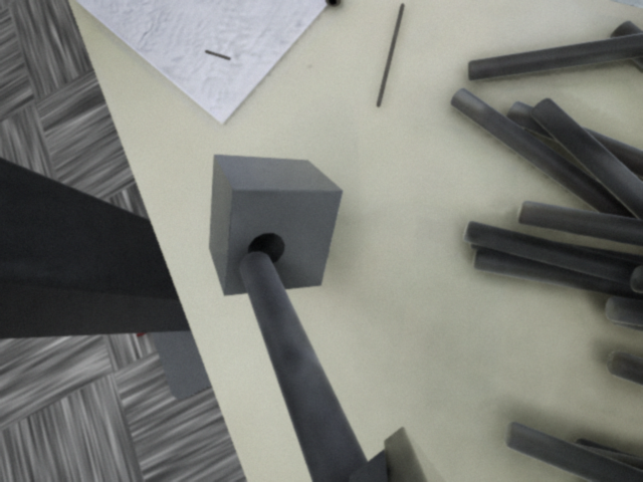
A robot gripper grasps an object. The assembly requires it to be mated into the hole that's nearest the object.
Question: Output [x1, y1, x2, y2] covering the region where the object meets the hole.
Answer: [200, 210, 320, 330]
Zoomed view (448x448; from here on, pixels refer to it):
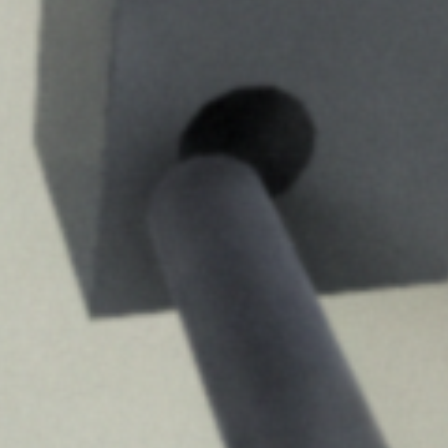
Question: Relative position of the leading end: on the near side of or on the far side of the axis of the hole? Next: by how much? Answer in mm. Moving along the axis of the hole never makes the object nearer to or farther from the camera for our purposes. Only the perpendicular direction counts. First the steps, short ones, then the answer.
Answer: Leading end at (203, 197), hole at (247, 148)
Gap along the axis ≈ 1.1 mm
Pushed straight in, it lands at (200, 190)
Its miss has a component of 16.2 px to the far side
Scale that way ≈ 8.63 px/mm
Offset = 16.2 / 8.63 = 1.9 mm
So: 1.9 mm to the far side
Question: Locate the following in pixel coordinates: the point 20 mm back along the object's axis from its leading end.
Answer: (258, 331)
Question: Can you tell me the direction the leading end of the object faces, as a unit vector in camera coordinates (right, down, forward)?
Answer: [-0.37, -0.50, 0.78]
